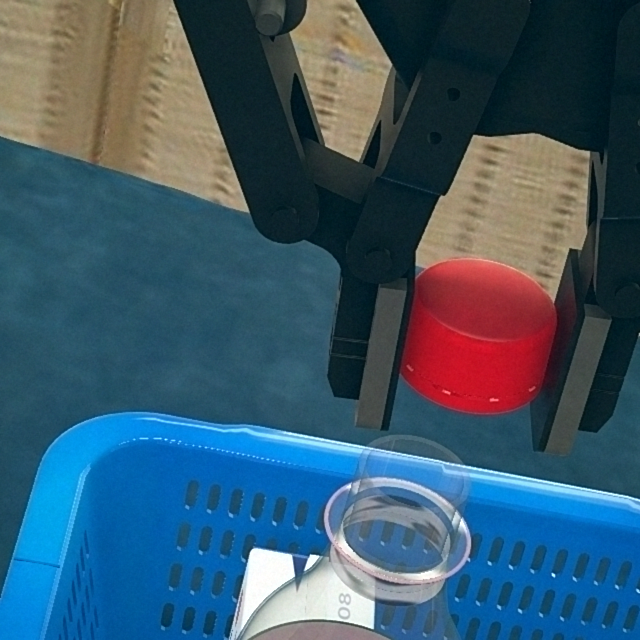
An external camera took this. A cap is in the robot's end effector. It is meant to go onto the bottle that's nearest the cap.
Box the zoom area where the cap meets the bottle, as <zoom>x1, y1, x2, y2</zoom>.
<zoom>200, 240, 560, 600</zoom>
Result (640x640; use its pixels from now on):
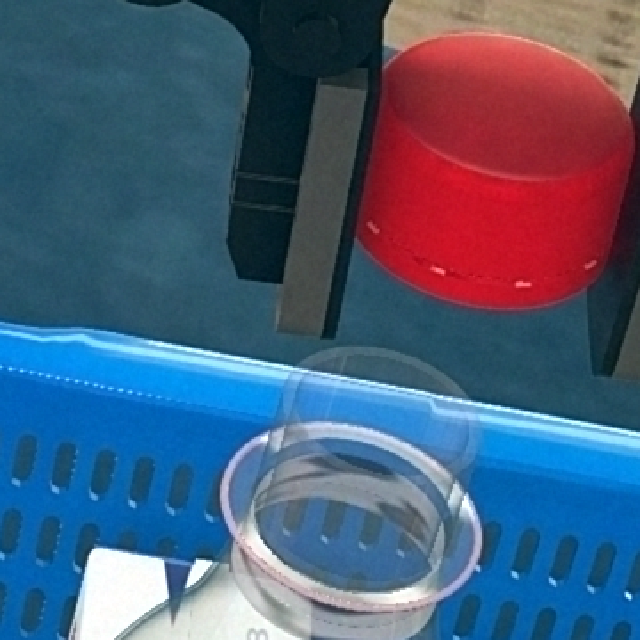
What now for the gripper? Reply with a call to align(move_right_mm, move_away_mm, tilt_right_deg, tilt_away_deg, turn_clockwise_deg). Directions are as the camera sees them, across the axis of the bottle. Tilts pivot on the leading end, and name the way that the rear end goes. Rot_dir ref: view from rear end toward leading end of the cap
align(-3.9, 0.8, 3, 2, 0)
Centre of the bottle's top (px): (382, 413)
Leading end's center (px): (477, 221)
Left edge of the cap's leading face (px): (348, 187)
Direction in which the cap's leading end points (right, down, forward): [-0.14, 0.79, 0.60]
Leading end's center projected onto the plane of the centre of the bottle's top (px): (412, 427)
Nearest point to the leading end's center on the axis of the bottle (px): (445, 207)
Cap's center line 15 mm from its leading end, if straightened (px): (510, 117)
